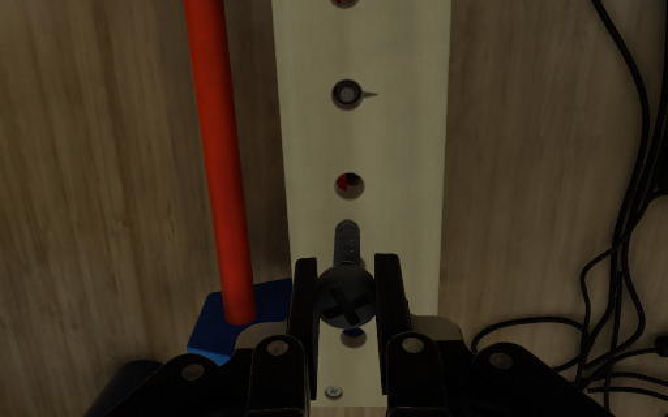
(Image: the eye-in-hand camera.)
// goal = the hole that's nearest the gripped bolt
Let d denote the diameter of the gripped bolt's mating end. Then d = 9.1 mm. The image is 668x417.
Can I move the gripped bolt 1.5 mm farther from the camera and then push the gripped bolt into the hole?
No. Swing the gripped bolt's tail end 2.7° closer to the camera, pivoting on its leading end. Then make that move, and push it straight in.
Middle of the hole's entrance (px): (349, 186)
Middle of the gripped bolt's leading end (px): (347, 225)
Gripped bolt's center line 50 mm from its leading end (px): (345, 306)
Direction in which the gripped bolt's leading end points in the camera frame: [0.03, -0.46, 0.89]
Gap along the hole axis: 41.3 mm
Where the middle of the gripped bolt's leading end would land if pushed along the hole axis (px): (348, 183)
